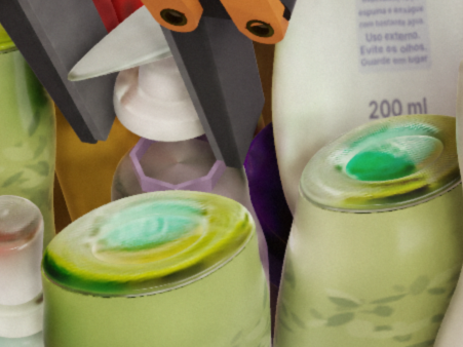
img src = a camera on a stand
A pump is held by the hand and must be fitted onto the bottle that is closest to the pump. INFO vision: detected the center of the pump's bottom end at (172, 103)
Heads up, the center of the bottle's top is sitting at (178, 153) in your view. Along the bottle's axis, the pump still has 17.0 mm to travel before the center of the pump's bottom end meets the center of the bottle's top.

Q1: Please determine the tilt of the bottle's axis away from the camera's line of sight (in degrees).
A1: 45

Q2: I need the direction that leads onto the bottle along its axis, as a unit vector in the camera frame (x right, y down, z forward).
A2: [0.09, 0.64, 0.76]

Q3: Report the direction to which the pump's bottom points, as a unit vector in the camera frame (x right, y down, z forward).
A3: [0.07, 0.67, 0.74]

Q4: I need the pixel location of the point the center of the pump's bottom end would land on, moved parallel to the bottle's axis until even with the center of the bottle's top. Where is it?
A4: (178, 149)

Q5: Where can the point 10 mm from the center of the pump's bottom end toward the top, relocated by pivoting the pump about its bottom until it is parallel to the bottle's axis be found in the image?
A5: (169, 75)

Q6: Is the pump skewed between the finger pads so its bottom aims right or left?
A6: left

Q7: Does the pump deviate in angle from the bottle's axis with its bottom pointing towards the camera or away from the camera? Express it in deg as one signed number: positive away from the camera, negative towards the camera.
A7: -2

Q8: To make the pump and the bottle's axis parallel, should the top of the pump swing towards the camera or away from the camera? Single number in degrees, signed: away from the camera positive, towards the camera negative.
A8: -2

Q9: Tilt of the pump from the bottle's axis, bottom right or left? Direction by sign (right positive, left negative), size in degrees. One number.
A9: -1

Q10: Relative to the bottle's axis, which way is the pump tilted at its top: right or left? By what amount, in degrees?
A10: 1° right
